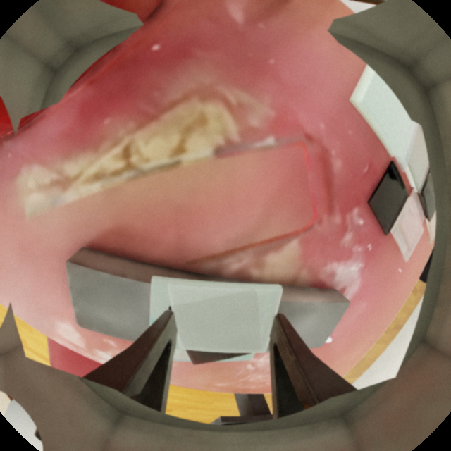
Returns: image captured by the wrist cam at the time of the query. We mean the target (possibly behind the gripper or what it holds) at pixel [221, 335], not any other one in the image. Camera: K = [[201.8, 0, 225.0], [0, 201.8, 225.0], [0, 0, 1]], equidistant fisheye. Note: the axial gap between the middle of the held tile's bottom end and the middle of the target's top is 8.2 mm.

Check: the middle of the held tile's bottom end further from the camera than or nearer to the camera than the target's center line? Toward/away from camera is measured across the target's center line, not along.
nearer
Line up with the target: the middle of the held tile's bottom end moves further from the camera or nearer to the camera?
further
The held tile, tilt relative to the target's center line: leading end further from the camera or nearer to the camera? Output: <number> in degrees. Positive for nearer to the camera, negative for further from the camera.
+3
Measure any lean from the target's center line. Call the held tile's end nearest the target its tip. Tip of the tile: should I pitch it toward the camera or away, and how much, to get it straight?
Away, 3°
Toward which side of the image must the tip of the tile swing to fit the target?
Left
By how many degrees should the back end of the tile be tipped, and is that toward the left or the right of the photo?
13°, toward the right.
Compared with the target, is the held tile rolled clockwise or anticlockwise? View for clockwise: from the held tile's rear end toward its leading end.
clockwise
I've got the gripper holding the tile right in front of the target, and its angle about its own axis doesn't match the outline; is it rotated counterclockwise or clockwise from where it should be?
It's rotated 10° clockwise from where it should be.
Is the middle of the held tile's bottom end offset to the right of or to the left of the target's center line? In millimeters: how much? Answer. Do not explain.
right, 3.3 mm
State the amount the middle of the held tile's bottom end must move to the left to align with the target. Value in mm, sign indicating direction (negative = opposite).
+3.3
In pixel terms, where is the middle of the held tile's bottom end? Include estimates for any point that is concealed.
(223, 322)
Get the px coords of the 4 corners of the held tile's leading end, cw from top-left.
(168, 280), (281, 284), (265, 348), (180, 345)
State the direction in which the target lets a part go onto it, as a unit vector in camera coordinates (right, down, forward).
[-0.18, -0.27, 0.95]
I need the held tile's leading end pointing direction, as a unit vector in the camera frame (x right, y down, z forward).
[0.03, -0.36, 0.93]
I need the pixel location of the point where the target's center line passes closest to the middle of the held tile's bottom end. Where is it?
(223, 344)
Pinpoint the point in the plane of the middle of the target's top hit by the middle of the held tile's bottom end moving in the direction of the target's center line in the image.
(221, 312)
